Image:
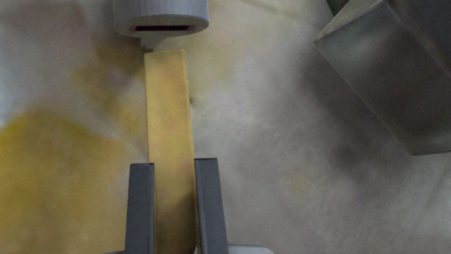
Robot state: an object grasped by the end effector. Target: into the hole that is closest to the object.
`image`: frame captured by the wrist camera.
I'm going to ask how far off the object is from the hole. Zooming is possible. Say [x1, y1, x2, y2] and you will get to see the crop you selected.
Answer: [40, 0, 280, 240]
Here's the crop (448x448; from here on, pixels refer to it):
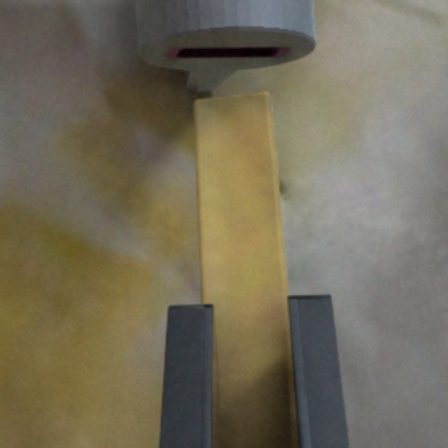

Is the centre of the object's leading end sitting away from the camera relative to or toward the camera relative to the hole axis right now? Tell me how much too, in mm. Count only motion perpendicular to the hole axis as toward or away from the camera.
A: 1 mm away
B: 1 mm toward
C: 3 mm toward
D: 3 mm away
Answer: C

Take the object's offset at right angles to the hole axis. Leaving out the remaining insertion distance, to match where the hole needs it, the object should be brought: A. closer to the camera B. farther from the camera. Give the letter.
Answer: B

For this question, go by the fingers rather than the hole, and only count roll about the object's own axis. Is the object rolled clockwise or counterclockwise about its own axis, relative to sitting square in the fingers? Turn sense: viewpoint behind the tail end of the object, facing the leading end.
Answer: Counterclockwise

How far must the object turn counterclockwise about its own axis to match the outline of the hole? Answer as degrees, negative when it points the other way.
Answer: -17

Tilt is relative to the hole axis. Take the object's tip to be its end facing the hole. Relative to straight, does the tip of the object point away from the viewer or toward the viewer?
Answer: away

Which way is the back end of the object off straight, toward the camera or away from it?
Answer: Toward the camera, by 14°.

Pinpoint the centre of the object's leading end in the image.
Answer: [232, 96]

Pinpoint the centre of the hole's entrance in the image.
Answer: [228, 52]

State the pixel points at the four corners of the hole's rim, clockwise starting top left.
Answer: [179, 48], [282, 47], [274, 56], [175, 57]

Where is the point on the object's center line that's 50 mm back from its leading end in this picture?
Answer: [250, 383]

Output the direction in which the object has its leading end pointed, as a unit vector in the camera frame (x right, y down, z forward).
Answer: [-0.09, -0.95, 0.29]

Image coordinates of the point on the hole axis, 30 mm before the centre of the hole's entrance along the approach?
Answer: [240, 221]

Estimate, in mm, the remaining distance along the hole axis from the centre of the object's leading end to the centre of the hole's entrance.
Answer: 9 mm

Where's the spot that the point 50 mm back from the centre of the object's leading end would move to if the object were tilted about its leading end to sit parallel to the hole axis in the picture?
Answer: [252, 385]

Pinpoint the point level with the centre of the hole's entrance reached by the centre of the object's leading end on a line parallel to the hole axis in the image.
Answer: [228, 48]

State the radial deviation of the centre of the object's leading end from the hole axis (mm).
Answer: 3 mm
